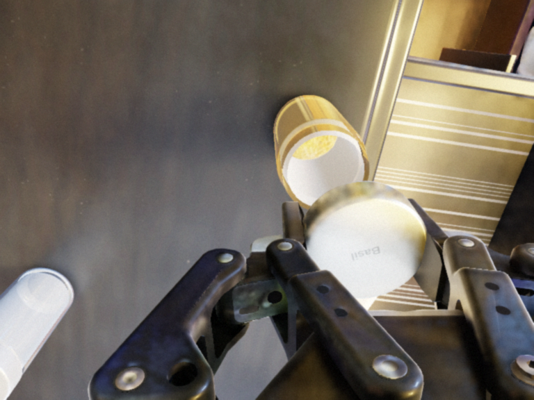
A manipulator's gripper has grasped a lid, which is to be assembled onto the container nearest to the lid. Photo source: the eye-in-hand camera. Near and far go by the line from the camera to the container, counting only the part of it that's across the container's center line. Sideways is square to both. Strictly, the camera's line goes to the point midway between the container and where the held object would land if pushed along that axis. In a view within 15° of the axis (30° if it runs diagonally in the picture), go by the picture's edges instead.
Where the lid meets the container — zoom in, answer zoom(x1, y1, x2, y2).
zoom(190, 110, 440, 360)
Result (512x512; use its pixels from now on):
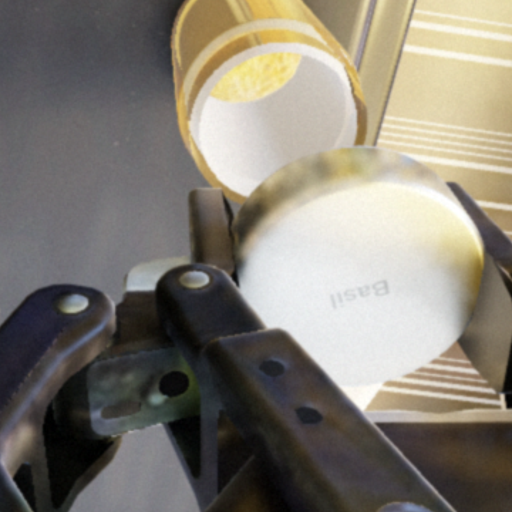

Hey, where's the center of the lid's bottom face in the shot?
x=342, y=251

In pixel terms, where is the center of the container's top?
x=271, y=113

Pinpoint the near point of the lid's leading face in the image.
x=300, y=155

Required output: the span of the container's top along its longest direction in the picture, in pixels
182 px

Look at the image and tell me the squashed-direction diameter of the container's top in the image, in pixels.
167 px

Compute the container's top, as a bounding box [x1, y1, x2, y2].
[181, 23, 361, 194]

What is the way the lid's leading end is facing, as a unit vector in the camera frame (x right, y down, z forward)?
[-0.01, -0.48, 0.88]

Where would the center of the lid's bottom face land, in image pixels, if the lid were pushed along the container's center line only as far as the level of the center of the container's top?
x=301, y=160

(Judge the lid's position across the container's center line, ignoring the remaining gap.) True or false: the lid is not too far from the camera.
False

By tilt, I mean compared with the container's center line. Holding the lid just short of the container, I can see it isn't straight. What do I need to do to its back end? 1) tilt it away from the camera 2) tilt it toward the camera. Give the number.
2

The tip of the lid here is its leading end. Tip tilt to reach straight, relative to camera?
4° away from the camera.
